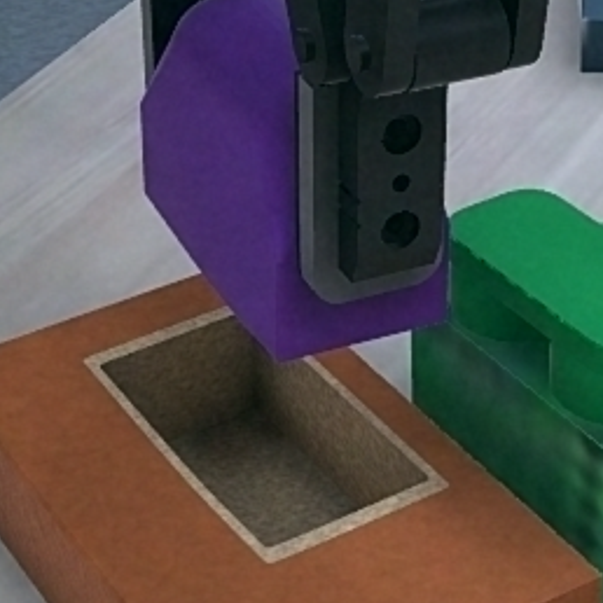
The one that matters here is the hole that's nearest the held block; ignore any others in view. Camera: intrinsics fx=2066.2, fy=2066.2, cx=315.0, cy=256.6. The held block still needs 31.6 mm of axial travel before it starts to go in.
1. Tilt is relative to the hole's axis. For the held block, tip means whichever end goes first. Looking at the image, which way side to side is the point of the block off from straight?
Left
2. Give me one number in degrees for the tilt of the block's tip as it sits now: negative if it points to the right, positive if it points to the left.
+4°
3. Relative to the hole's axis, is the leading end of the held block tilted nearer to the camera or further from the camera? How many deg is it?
Nearer, 1 degree
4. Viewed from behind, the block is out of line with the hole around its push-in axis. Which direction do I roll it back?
Counterclockwise
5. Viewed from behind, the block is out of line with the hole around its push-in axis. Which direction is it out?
Clockwise
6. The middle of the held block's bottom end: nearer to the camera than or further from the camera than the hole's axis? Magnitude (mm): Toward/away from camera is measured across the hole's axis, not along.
Further, 3.1 mm
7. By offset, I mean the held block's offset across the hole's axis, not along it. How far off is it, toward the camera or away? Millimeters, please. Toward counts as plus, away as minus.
-3.1 mm
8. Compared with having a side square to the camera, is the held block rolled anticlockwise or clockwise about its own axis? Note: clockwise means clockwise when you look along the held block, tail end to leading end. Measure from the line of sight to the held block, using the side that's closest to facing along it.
Anticlockwise
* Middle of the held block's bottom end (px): [285, 258]
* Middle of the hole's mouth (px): [255, 419]
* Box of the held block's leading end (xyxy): [139, 163, 448, 369]
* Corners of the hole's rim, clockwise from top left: [95, 364], [249, 308], [432, 480], [262, 551]
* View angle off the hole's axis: 54 degrees
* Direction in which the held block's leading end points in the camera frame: [-0.01, 0.86, 0.51]
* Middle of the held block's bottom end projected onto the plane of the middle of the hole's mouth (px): [296, 406]
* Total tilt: 4 degrees
